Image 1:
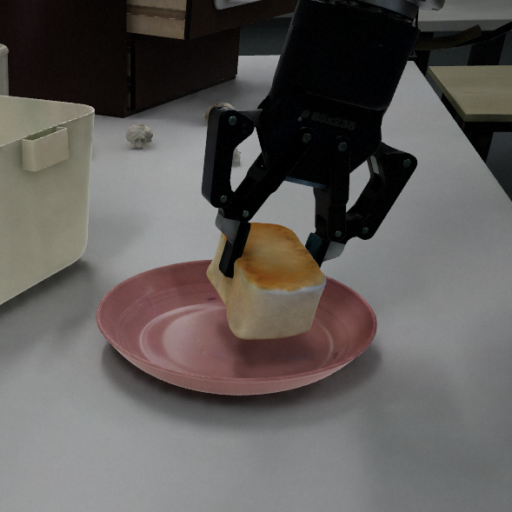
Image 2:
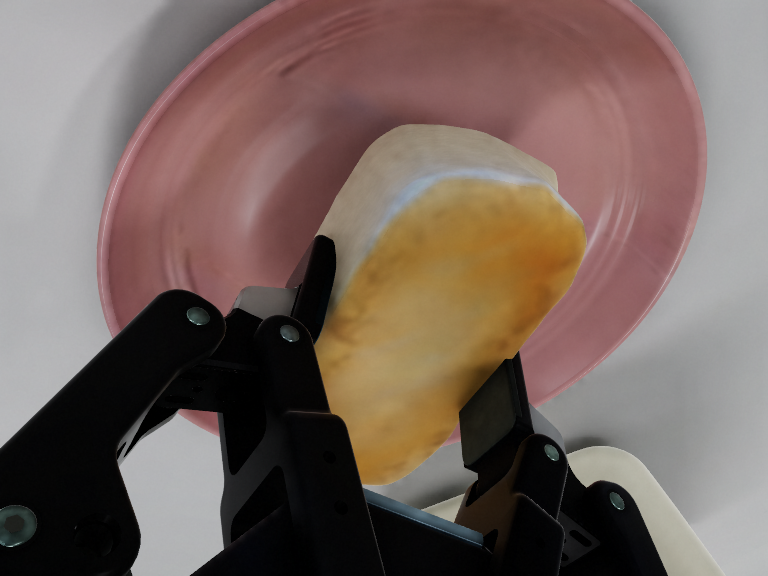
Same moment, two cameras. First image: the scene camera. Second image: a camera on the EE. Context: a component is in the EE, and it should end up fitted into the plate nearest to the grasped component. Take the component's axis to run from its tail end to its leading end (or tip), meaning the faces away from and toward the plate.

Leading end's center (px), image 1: (257, 301)
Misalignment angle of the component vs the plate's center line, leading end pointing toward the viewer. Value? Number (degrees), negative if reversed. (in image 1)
-4
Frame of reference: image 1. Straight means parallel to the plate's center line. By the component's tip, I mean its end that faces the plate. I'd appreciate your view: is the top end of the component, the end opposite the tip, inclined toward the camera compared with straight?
Yes
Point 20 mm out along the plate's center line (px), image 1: (234, 285)
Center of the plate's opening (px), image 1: (232, 310)
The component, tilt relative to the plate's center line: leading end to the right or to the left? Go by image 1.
Left
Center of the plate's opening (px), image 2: (425, 284)
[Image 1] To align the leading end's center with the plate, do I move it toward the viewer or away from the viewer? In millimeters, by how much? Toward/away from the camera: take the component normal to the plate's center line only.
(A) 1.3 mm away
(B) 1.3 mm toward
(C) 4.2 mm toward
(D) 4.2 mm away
C
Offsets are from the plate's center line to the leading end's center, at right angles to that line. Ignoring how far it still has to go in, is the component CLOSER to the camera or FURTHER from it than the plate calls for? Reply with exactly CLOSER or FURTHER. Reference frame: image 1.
FURTHER
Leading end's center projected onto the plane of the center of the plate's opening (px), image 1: (256, 309)
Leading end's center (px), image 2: (388, 280)
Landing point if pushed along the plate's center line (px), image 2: (383, 267)
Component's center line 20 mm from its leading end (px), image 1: (262, 276)
